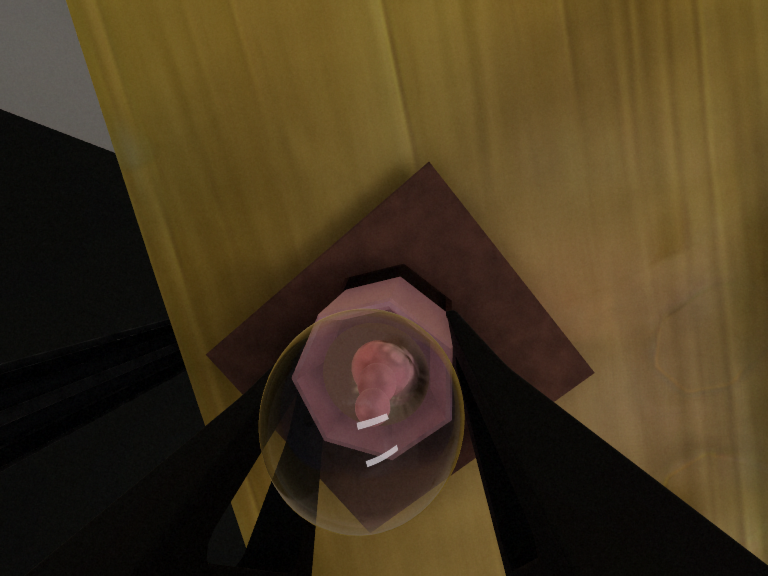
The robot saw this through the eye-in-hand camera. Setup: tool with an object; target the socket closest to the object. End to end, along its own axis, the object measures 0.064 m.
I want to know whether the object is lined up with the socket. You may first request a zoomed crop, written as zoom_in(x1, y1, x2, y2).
zoom_in(200, 216, 560, 576)
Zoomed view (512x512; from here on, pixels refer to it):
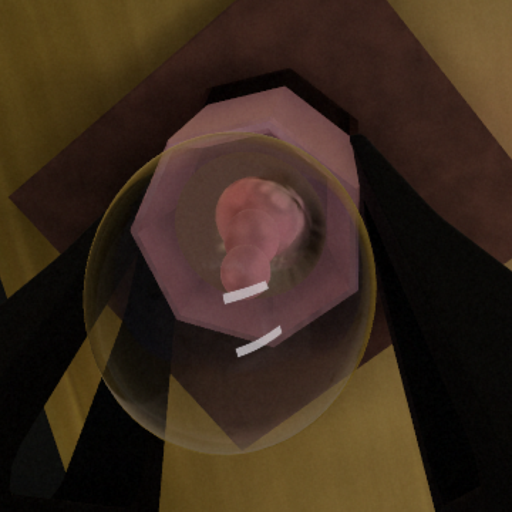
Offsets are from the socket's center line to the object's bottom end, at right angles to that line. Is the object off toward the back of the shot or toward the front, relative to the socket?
Toward the back
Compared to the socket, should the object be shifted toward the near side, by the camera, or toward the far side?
Toward the near side, 2.4 mm.
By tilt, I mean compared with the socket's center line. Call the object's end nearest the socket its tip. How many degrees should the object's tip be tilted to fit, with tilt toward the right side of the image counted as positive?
-5°
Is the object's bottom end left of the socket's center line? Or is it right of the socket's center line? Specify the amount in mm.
left, 0.7 mm
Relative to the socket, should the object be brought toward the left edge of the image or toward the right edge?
It should be brought toward the right edge.
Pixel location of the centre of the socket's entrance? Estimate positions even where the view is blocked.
[269, 163]
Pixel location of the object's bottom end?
[266, 174]
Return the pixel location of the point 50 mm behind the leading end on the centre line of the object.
[226, 283]
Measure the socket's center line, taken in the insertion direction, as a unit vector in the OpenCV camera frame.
[0.03, -0.11, 0.99]
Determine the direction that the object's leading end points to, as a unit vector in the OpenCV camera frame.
[0.12, -0.11, 0.99]
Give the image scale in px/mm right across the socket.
3.6
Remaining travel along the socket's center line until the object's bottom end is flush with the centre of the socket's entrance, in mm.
2.4 mm
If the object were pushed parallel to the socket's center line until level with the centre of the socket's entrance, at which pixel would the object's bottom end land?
[266, 172]
